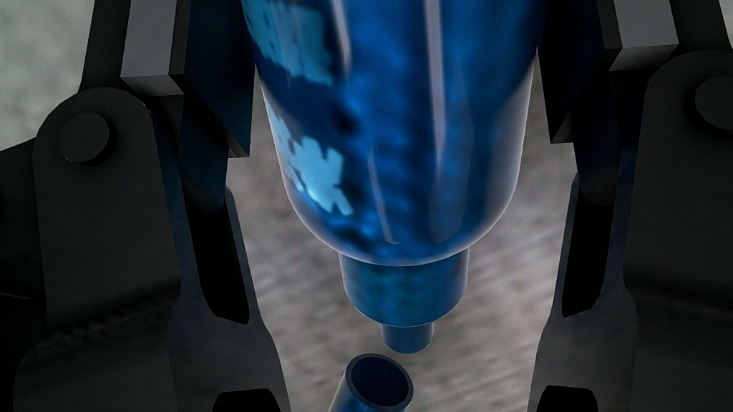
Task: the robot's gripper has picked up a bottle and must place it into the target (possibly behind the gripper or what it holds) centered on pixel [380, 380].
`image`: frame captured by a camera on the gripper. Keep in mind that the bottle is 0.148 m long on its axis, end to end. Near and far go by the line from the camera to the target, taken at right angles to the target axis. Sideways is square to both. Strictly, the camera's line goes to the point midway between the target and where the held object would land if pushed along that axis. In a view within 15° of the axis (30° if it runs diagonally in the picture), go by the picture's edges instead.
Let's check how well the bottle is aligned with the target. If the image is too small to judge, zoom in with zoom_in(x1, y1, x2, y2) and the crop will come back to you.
zoom_in(280, 162, 530, 412)
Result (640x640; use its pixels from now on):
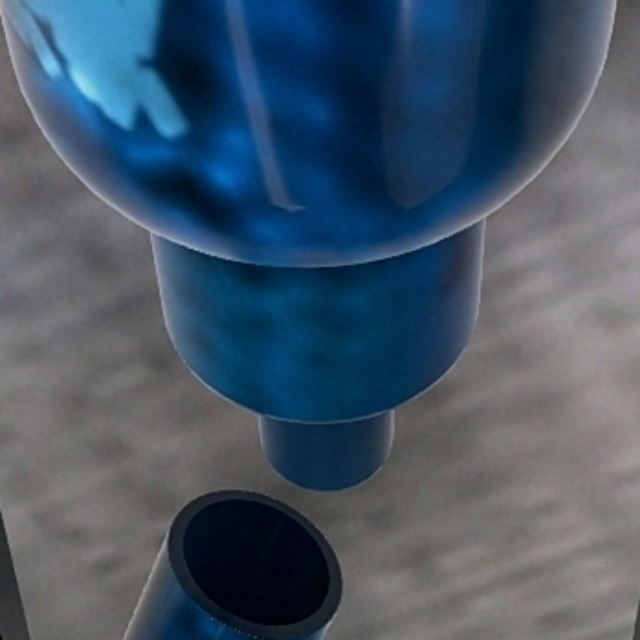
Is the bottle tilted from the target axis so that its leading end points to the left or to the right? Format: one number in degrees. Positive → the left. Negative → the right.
-16
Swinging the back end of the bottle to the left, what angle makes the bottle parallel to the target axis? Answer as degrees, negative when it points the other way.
-16
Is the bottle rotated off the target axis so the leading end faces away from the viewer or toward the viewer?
away
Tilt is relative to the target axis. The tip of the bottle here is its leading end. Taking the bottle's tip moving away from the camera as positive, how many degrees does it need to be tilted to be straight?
-19°
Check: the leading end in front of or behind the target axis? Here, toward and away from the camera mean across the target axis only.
behind
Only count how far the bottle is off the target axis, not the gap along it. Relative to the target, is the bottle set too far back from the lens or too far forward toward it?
Too far back from the lens, 2.5 mm.
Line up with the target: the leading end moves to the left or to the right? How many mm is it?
left, 1.0 mm
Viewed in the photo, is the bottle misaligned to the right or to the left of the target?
Right
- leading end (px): (326, 438)
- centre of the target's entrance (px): (256, 559)
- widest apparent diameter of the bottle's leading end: 132 px
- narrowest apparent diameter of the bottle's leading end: 111 px
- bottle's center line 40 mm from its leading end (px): (311, 128)
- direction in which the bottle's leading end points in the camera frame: [0.08, 0.74, 0.67]
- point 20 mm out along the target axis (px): (325, 415)
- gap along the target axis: 15.5 mm
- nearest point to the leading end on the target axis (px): (309, 449)
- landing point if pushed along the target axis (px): (274, 548)
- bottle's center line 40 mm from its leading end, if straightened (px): (495, 87)
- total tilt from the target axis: 24°
